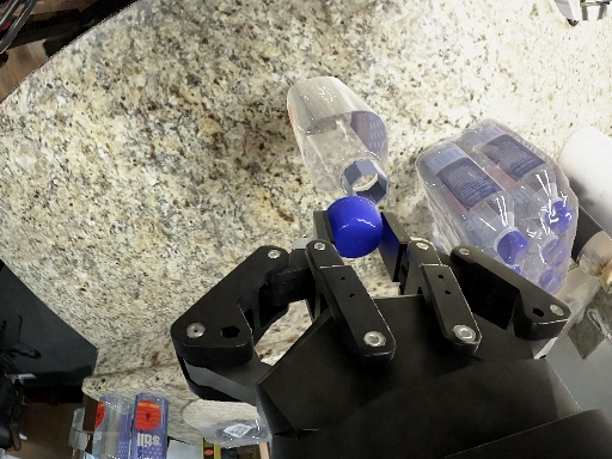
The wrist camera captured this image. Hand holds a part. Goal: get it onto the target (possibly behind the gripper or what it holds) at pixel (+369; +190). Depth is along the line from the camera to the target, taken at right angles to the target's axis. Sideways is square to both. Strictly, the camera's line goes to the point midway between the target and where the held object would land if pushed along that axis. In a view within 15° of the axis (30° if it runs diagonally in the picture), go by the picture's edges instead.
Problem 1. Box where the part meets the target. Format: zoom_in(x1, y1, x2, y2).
zoom_in(230, 120, 390, 280)
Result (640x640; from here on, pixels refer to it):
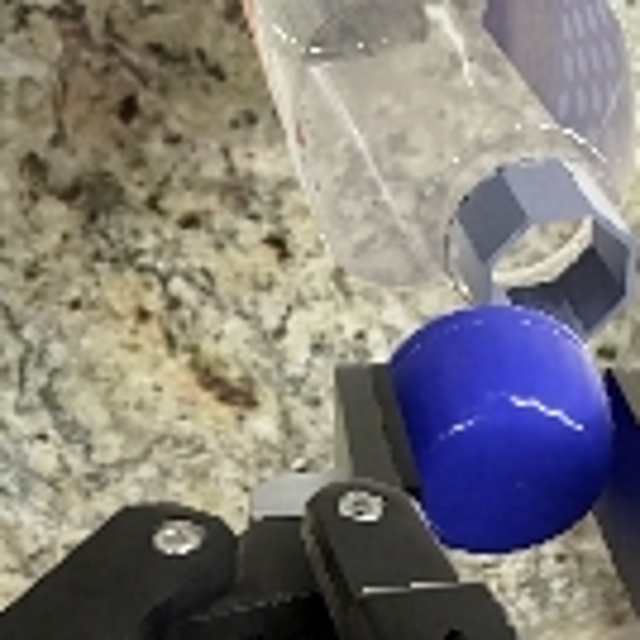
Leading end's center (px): [483, 388]
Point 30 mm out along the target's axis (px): [628, 402]
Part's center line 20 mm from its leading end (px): [505, 488]
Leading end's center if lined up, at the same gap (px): [599, 350]
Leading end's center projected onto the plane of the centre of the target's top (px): [453, 317]
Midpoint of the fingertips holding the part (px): [488, 436]
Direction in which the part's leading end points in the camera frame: [-0.04, -0.67, 0.74]

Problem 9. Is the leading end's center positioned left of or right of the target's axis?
Left

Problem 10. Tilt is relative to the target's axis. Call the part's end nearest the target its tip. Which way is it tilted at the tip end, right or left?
right

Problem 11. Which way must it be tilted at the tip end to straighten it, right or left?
left
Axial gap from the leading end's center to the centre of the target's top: 17.9 mm
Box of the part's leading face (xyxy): [374, 298, 591, 468]
